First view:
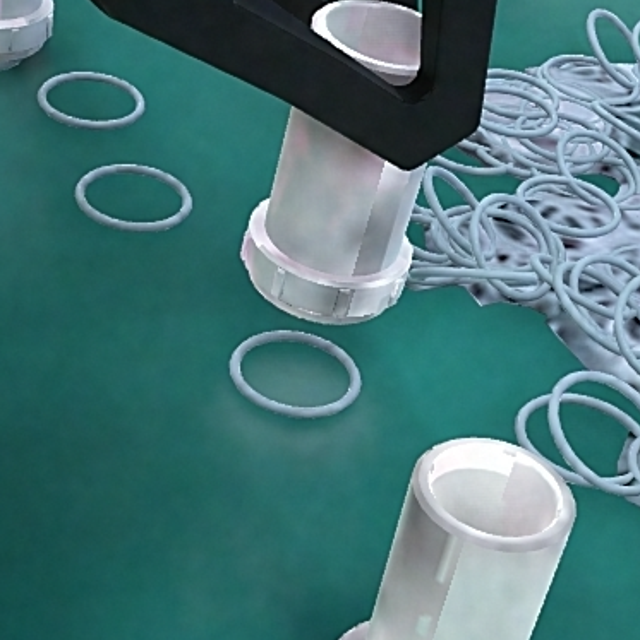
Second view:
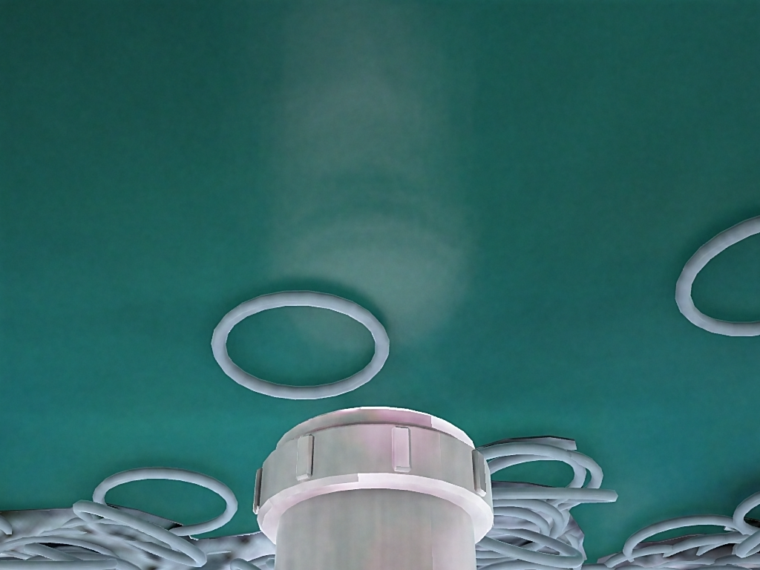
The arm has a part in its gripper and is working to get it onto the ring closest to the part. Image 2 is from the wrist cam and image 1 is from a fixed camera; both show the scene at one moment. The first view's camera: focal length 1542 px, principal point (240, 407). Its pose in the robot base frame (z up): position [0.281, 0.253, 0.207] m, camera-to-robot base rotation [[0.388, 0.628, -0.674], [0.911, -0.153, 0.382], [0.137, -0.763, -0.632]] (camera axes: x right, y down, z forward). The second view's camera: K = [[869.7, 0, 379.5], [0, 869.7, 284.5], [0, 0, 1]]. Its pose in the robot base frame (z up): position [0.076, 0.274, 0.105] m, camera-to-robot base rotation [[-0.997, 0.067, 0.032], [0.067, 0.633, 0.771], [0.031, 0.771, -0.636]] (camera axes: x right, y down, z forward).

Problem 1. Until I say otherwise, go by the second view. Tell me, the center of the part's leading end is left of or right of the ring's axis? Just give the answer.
Right
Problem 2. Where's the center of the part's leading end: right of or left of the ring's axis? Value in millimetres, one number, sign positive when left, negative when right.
-10
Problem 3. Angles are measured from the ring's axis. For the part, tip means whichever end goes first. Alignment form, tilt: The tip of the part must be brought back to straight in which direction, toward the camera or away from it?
The tip must be brought back 3° away from the camera.
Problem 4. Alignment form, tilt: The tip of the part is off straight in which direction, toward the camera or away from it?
The tip is off straight by 3° toward the camera.
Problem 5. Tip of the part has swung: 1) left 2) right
2
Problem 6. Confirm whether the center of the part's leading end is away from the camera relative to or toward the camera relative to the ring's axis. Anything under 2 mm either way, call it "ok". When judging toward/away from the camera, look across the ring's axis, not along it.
Away
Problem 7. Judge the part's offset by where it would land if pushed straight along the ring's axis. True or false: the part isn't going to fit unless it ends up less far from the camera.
True
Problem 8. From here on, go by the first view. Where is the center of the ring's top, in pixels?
(296, 369)
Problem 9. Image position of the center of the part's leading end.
(319, 282)
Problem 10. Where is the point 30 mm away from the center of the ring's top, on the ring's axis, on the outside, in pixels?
(324, 232)
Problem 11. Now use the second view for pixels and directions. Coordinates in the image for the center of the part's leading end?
(375, 452)
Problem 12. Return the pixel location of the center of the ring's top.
(300, 353)
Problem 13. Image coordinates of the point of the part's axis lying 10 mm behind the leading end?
(375, 524)
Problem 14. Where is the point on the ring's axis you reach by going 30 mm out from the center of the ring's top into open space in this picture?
(293, 568)
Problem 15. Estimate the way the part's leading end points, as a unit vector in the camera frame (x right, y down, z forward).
[0.00, -0.80, 0.60]
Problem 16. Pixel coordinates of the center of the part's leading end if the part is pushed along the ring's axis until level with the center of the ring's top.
(373, 377)
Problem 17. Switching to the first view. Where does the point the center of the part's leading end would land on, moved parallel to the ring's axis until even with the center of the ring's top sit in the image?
(308, 334)
